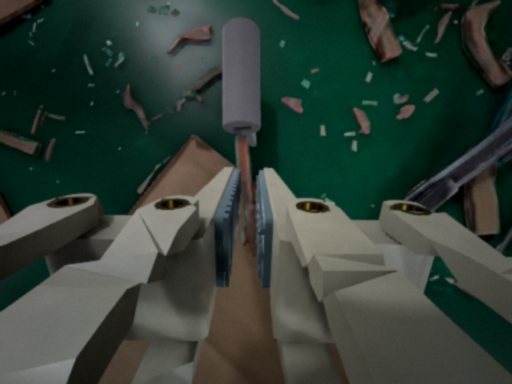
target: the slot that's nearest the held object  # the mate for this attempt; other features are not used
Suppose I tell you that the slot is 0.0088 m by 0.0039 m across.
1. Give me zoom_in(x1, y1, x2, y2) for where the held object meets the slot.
zoom_in(200, 110, 300, 210)
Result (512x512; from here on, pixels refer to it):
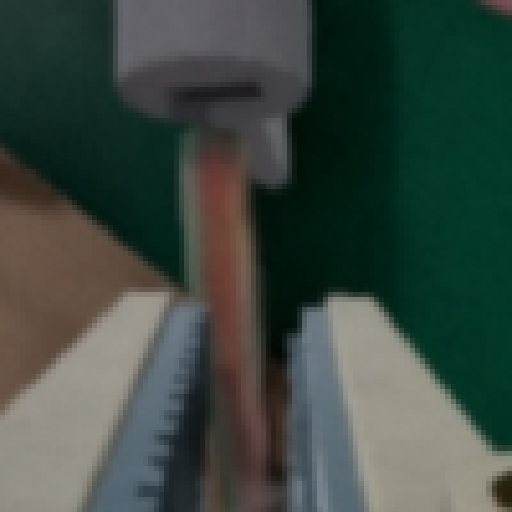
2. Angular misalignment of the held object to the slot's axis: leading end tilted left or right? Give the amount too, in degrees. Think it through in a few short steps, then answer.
Leading end at [209, 123]
30 mm back along its center line: [243, 443]
If it were straight, that would be at [211, 444]
The difference has a component of 32.0 px right
At about 10.95 px/mm, that's 32.0 / 10.95 = 2.9 mm
Its tail end leans asin(2.9 / 30) = 6° that way, so its leading end points left
Answer: 6° left
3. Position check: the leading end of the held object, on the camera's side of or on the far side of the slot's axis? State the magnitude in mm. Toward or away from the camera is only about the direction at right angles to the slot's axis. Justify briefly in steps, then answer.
Leading end at [209, 123], slot at [213, 93]
Gap along the axis ≈ 2.2 mm
Pushed straight in, it lands at [209, 100]
Its miss has a component of 6.5 px away from the camera
Scale that way ≈ 3.82 px/mm
Offset = 6.5 / 3.82 = 1.7 mm
Answer: 1.7 mm to the far side
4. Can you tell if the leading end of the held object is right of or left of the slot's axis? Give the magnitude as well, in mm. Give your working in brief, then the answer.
Leading end at [209, 123], slot at [213, 93]
Gap along the axis ≈ 2.2 mm
Pushed straight in, it lands at [209, 100]
Its miss has a component of 3.8 px left
Scale that way ≈ 10.82 px/mm
Offset = 3.8 / 10.82 = 0.4 mm
Answer: 0.4 mm left
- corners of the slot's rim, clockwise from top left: [161, 89], [256, 82], [264, 97], [172, 104]
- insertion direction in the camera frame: [-0.01, -1.00, 0.08]
